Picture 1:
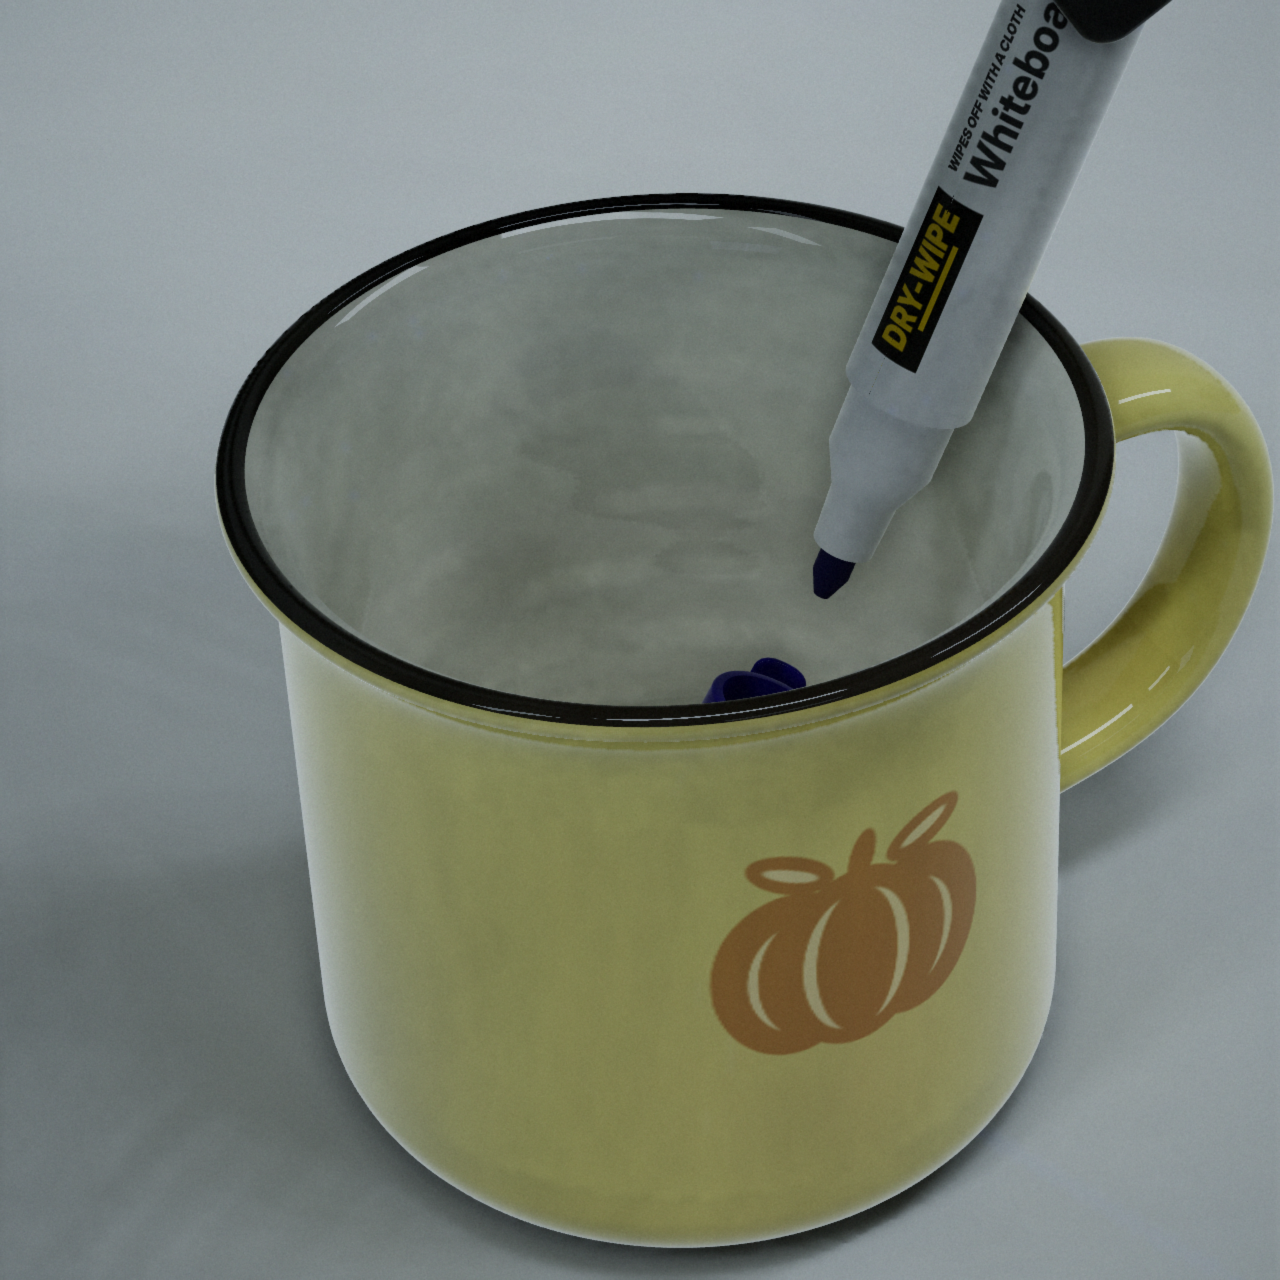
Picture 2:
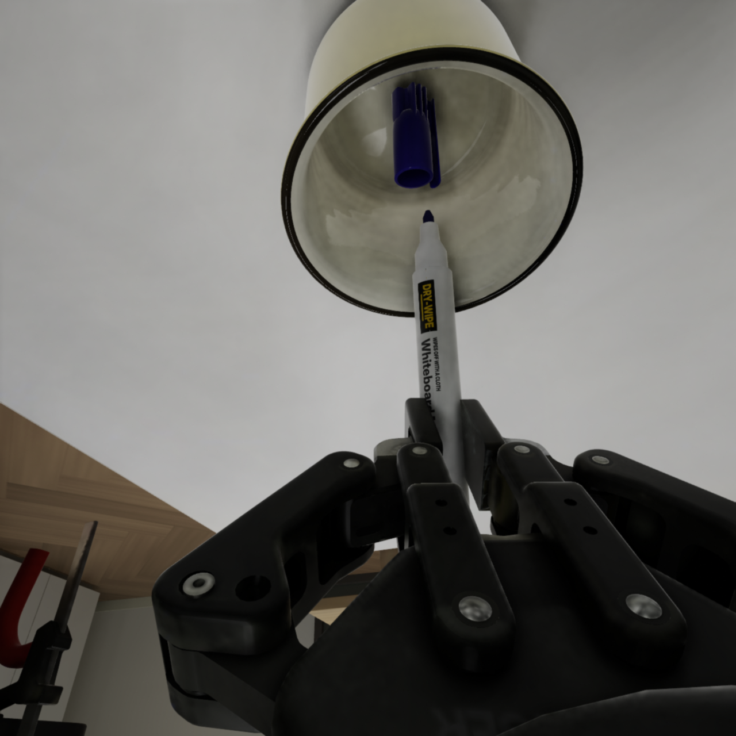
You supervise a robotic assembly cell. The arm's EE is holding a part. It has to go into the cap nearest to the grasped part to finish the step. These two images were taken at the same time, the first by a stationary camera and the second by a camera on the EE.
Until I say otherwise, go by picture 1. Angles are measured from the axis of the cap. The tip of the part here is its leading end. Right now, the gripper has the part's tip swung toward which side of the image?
Right
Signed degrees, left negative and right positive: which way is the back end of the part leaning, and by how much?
-5°
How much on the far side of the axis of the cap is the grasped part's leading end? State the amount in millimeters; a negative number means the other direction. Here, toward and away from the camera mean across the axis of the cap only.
+5.1
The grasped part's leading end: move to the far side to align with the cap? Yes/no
No
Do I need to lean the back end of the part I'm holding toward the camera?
No.
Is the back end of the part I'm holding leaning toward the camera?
Yes.
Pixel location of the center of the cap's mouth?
(774, 710)
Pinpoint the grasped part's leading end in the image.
(820, 597)
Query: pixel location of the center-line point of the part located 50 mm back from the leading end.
(981, 224)
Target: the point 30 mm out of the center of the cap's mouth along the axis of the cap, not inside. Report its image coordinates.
(891, 501)
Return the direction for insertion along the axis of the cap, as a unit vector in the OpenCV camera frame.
[-0.42, 0.79, 0.44]
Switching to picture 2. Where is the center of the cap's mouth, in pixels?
(413, 178)
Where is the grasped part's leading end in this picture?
(427, 210)
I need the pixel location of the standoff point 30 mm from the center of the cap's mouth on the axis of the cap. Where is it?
(417, 248)
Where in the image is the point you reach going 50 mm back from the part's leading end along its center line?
(435, 327)
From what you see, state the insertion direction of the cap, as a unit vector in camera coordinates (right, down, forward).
[-0.03, -0.99, 0.17]
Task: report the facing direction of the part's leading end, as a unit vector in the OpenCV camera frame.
[-0.02, -0.96, 0.28]
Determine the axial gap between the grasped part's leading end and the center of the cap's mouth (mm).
13.1 mm
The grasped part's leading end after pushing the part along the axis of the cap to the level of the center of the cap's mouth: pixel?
(426, 180)
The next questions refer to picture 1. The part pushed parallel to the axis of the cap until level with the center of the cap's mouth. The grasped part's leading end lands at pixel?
(770, 686)
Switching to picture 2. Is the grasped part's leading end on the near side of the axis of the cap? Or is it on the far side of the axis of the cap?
Far side
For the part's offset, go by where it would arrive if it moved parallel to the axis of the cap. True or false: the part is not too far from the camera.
False
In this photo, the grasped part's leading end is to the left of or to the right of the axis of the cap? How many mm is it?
Right, 4.9 mm
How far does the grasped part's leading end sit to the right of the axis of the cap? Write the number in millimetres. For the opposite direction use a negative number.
+4.9
